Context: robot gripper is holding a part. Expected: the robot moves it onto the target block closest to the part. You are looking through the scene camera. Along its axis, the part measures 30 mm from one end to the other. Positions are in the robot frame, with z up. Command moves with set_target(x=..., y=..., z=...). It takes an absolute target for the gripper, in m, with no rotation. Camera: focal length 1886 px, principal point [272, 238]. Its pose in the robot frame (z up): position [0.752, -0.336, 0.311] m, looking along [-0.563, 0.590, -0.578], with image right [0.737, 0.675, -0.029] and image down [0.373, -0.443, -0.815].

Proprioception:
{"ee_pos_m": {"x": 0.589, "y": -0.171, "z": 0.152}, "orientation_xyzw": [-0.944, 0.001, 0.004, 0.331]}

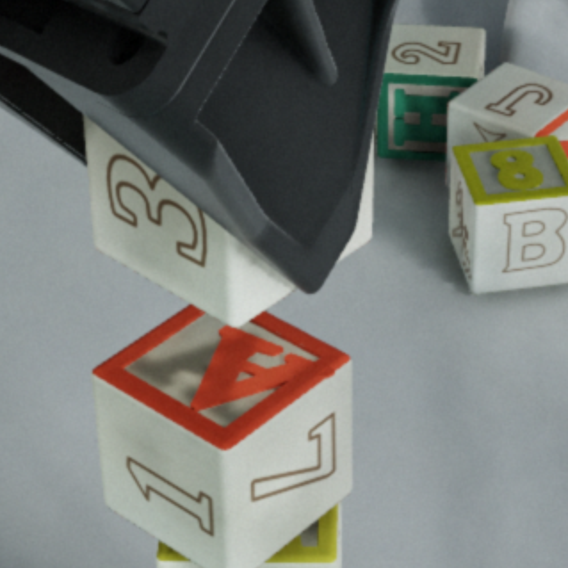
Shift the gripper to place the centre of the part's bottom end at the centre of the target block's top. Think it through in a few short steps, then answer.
Now at {"x": 0.589, "y": -0.171, "z": 0.152}
Move by {"x": -0.006, "y": 0.002, "z": -0.026}
x: 0.589 - 0.006 = 0.583
y: -0.171 + 0.002 = -0.169
z: 0.152 - 0.026 = 0.126
Final answer: set_target(x=0.583, y=-0.169, z=0.126)
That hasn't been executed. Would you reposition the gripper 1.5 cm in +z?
set_target(x=0.589, y=-0.171, z=0.167)
